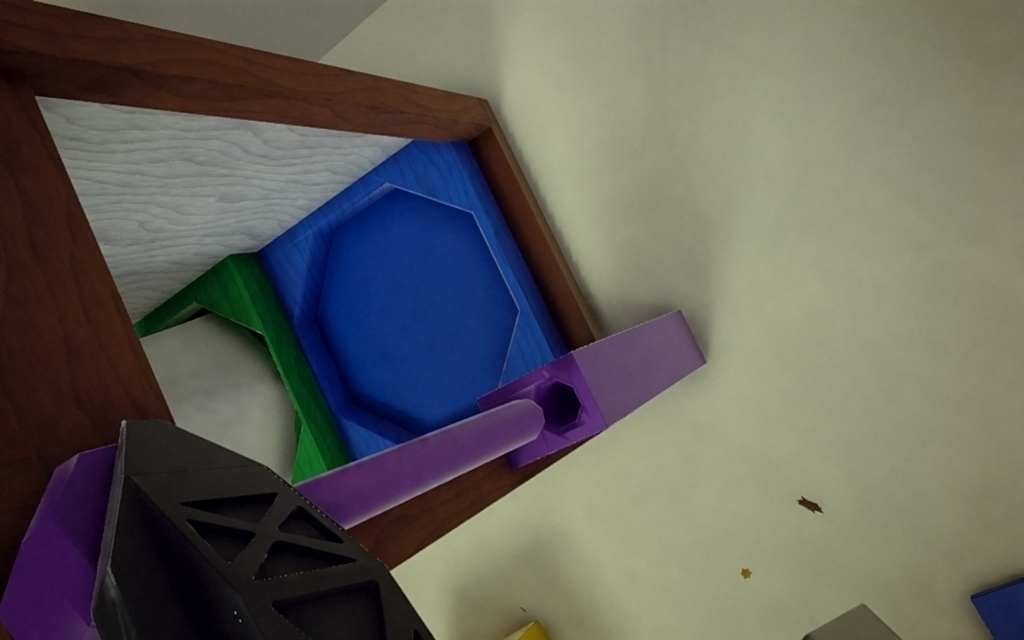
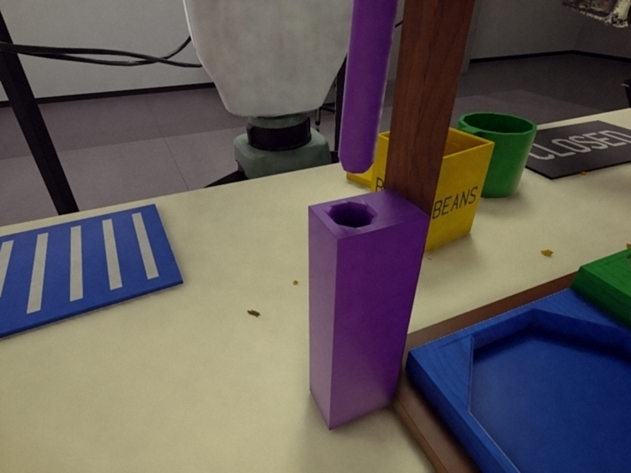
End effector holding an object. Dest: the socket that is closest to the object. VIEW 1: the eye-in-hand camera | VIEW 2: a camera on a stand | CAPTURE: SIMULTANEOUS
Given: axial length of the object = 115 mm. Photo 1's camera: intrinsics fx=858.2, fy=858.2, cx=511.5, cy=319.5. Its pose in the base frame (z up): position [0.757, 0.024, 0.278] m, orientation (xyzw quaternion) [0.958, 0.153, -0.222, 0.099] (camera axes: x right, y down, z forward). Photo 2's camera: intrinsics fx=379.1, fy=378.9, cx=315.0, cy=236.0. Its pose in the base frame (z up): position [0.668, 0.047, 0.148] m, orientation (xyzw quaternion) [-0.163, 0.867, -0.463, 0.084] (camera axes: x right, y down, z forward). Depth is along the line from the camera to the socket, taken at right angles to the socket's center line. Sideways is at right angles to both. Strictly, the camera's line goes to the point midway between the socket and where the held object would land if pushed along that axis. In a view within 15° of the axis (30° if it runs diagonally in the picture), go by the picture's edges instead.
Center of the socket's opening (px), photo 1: [555, 405]
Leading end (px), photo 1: [531, 416]
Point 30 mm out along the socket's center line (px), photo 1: [497, 435]
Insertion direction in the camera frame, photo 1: [0.45, -0.12, 0.88]
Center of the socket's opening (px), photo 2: [352, 214]
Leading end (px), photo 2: [354, 168]
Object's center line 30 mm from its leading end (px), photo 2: [369, 44]
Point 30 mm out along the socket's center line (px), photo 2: [360, 108]
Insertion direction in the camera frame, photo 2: [0.00, 0.83, 0.56]
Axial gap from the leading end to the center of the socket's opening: 14.3 mm
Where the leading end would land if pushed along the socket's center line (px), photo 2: [351, 214]
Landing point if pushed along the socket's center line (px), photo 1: [556, 403]

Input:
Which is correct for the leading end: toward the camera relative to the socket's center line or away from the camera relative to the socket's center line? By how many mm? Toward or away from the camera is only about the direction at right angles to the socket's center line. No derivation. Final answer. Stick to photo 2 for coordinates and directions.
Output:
Toward, 0.5 mm

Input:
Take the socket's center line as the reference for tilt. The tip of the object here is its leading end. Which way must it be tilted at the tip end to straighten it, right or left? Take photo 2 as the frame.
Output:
right

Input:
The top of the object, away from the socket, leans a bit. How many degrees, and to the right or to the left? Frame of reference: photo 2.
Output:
2.8° to the right

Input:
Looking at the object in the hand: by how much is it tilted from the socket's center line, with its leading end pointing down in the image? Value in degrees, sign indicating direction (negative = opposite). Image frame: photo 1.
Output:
2.0

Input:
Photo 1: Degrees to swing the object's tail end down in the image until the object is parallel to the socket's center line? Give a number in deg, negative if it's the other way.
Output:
2.0

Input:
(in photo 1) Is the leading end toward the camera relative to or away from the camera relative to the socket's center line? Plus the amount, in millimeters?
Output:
Toward, 0.5 mm
